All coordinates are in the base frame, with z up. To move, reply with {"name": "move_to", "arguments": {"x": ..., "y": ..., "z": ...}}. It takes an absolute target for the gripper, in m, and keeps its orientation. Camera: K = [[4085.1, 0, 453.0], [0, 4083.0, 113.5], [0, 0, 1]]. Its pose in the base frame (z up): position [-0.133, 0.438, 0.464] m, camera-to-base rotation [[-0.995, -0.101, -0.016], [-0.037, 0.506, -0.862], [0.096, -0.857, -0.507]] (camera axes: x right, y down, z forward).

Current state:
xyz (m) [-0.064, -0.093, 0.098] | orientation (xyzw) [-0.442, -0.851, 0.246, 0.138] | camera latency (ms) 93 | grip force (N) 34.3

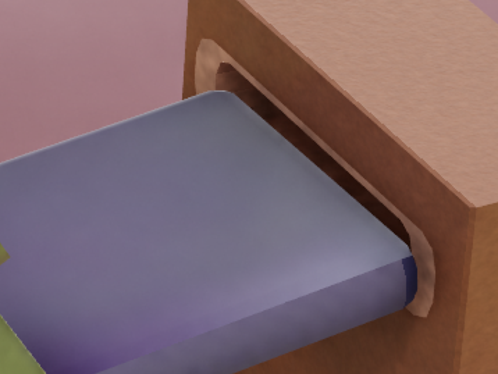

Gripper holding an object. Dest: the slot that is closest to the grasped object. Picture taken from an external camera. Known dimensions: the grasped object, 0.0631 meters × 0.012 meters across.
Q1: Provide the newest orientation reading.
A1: [-0.442, -0.851, 0.246, 0.138]
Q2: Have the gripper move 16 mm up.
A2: {"name": "move_to", "arguments": {"x": -0.064, "y": -0.093, "z": 0.114}}
